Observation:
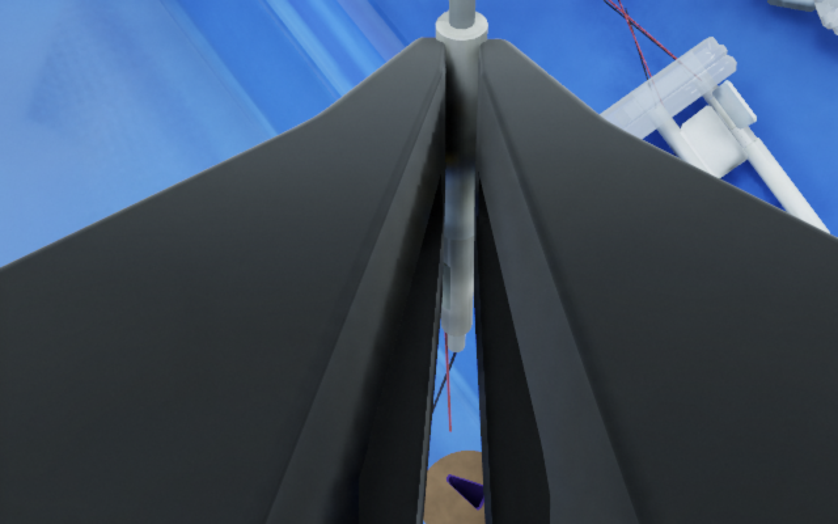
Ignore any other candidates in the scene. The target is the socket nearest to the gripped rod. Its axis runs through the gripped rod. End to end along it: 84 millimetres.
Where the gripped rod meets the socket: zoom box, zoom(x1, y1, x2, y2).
zoom(280, 234, 570, 524)
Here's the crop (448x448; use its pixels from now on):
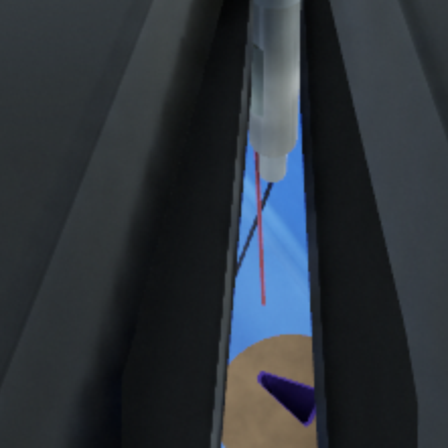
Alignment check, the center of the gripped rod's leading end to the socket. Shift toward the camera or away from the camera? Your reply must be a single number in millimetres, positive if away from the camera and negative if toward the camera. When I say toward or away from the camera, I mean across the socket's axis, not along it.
-6.9
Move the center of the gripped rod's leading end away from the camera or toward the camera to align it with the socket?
toward
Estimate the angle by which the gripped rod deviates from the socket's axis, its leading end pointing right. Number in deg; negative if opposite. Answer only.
-11
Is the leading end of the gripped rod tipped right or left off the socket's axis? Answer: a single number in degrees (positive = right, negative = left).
-11
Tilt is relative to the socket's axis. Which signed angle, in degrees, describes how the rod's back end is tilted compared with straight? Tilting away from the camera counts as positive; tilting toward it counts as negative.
-8°
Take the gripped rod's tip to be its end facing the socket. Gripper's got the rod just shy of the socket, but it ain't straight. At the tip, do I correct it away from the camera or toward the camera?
Toward
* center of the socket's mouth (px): (284, 398)
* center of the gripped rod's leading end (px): (246, 297)
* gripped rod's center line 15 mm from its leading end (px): (246, 220)
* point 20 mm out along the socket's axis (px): (240, 298)
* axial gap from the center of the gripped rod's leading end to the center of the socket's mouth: 9.8 mm
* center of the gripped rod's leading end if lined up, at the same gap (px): (263, 351)
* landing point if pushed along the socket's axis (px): (267, 345)
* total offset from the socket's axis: 7.0 mm
